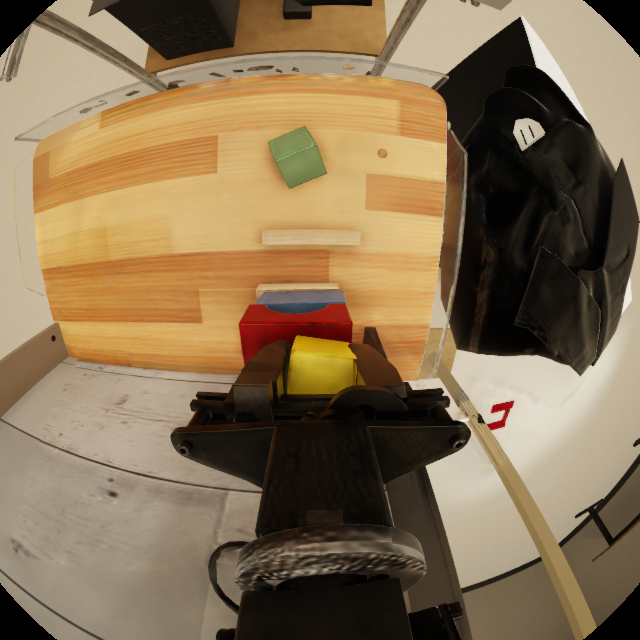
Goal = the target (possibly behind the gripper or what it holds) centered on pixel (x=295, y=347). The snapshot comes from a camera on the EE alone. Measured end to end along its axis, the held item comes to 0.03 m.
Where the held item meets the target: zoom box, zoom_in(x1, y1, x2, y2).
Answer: zoom_in(160, 210, 410, 460)
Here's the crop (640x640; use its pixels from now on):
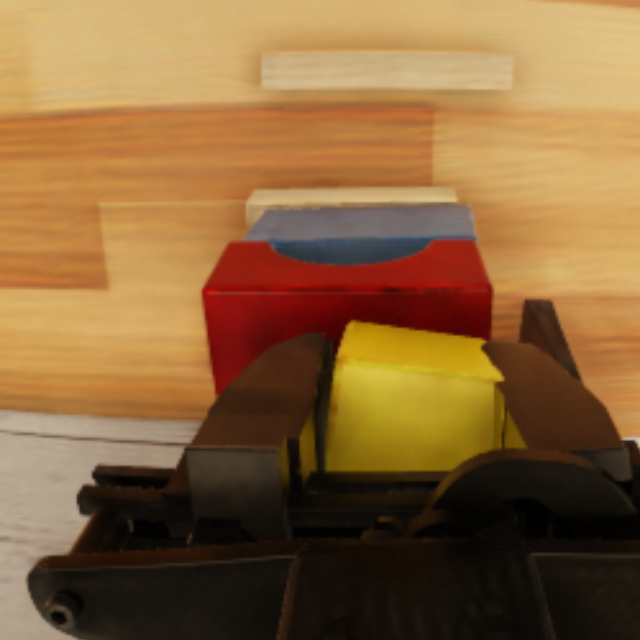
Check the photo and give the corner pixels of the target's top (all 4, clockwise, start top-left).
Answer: (199,287), (494,284), (487,409), (215,410)
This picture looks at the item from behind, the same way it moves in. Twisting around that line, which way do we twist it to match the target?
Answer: Counterclockwise.
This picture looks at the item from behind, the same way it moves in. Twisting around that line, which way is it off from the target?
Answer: Clockwise.
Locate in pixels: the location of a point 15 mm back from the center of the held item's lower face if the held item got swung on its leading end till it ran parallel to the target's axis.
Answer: (409,438)
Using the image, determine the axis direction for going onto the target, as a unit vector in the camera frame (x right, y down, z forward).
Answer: [-0.03, -0.38, 0.92]
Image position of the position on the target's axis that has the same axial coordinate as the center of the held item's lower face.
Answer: (346,368)
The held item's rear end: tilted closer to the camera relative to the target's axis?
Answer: yes
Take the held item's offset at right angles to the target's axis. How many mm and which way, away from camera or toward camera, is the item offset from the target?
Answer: 6.6 mm away from the camera.
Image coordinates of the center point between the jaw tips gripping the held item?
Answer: (407,394)
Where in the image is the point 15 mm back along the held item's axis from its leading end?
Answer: (408,420)
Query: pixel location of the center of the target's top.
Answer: (347,351)
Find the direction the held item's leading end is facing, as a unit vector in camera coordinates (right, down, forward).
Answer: [-0.02, -0.13, 0.99]
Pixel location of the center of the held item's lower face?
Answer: (407,397)
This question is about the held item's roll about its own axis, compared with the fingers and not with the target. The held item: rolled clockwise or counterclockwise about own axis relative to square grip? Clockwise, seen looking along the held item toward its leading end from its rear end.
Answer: clockwise
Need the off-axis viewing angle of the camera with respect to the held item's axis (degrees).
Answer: 17
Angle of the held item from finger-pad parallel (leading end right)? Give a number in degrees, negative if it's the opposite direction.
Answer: 0
